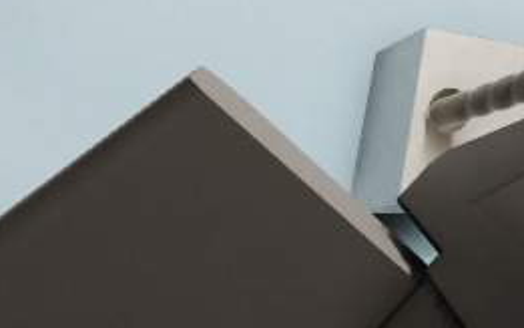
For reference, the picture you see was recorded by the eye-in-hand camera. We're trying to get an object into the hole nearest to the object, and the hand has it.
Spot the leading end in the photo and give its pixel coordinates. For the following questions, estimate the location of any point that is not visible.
[441, 114]
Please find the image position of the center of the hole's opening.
[449, 110]
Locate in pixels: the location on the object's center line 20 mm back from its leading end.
[476, 102]
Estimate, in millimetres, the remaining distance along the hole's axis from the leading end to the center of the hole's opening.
2.4 mm
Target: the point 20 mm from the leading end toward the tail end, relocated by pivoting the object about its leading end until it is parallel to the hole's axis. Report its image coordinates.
[477, 102]
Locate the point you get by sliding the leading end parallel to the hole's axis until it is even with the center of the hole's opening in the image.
[437, 115]
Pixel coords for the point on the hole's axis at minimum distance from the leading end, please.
[454, 109]
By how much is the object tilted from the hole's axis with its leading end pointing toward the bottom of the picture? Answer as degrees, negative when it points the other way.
-0.1
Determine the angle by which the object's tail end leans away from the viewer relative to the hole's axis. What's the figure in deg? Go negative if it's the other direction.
-0.6
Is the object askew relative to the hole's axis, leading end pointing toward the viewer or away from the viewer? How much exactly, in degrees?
0.6° away
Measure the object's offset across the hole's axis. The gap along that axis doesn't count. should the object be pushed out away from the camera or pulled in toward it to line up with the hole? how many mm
pushed out away from the camera, 3.6 mm
